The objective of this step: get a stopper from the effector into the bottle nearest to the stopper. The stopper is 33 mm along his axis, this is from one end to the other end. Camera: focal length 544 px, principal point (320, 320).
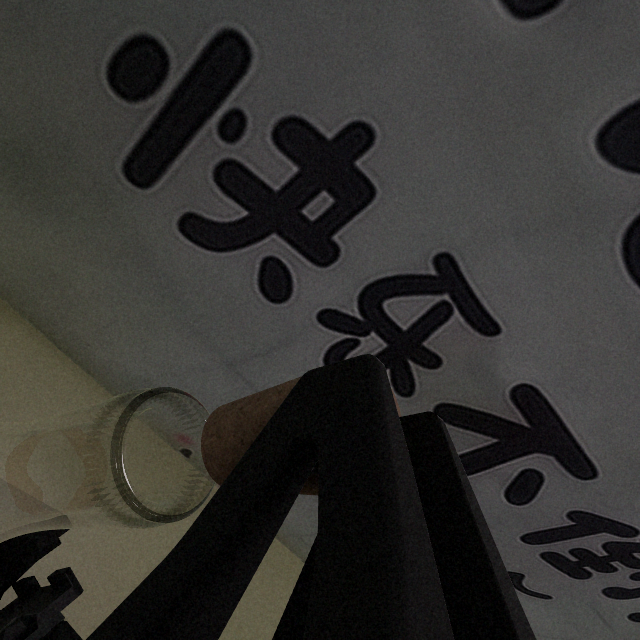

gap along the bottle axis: 13 mm
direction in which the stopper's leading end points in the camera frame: [-0.78, 0.24, 0.58]
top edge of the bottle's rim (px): (168, 398)
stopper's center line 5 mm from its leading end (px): (248, 443)
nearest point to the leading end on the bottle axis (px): (216, 444)
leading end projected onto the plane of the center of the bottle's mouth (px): (188, 452)
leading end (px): (231, 446)
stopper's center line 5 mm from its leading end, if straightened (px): (248, 443)
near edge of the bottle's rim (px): (127, 459)
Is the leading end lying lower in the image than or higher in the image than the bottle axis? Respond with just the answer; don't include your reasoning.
lower
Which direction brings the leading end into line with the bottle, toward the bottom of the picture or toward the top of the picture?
up
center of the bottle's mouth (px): (174, 451)
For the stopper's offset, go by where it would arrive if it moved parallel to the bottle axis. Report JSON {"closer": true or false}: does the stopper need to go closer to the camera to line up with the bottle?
{"closer": true}
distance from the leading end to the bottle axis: 4 mm
